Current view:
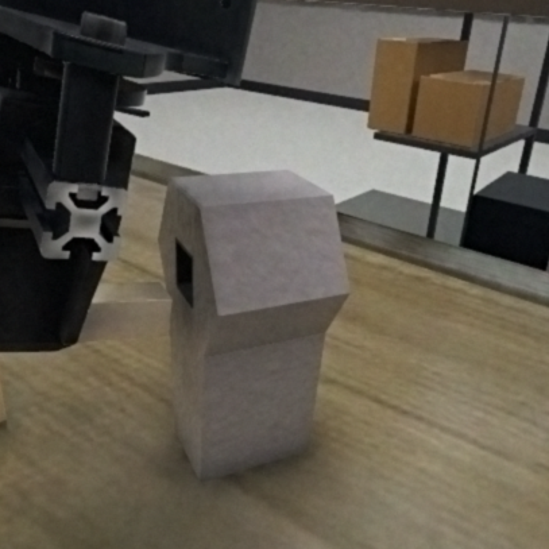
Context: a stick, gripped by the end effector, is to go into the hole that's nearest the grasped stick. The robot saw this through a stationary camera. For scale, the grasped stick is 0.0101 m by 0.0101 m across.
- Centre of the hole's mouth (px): [184, 272]
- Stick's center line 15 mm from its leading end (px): [101, 311]
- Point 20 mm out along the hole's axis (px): [98, 284]
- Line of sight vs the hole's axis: 74°
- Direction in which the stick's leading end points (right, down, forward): [0.86, -0.02, 0.51]
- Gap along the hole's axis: 4.8 mm
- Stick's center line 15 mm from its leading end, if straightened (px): [101, 318]
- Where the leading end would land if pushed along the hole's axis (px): [182, 305]

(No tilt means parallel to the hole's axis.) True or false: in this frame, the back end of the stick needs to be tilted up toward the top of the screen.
False

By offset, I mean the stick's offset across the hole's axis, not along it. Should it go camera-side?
Yes.

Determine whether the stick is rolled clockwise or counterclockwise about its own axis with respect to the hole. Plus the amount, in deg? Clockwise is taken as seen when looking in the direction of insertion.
Clockwise, 1°

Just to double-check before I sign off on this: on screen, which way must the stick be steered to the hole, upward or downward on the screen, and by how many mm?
Upward, 7.8 mm

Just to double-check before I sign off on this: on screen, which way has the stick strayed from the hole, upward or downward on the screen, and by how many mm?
Downward, 7.8 mm

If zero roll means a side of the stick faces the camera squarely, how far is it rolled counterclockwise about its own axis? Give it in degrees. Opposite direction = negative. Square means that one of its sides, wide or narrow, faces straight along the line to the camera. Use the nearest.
-28

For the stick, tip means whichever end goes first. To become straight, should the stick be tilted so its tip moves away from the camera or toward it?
It should be tilted so its tip moves toward the camera.

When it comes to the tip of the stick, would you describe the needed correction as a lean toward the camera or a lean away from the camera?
Toward

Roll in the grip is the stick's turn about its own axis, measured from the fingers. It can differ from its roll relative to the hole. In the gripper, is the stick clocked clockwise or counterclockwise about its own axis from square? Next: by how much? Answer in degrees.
0°
